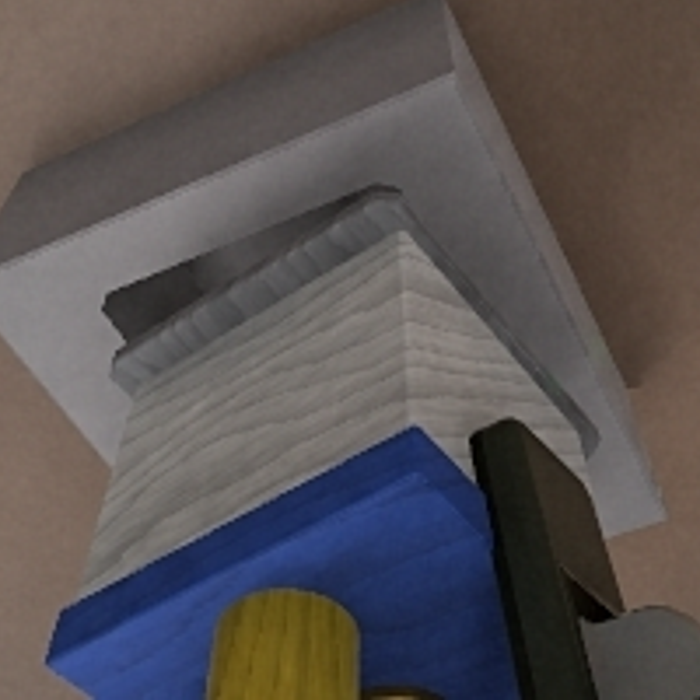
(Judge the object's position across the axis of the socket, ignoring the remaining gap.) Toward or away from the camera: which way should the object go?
Away from the camera
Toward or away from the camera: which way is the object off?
Toward the camera
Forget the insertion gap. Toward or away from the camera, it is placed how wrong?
Too much toward the camera
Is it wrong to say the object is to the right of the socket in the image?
No
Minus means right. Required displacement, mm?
6.8 mm
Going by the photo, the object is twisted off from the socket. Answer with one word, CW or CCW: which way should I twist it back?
CW
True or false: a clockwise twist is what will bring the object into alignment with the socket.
True
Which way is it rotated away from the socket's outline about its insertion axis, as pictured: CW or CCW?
CCW
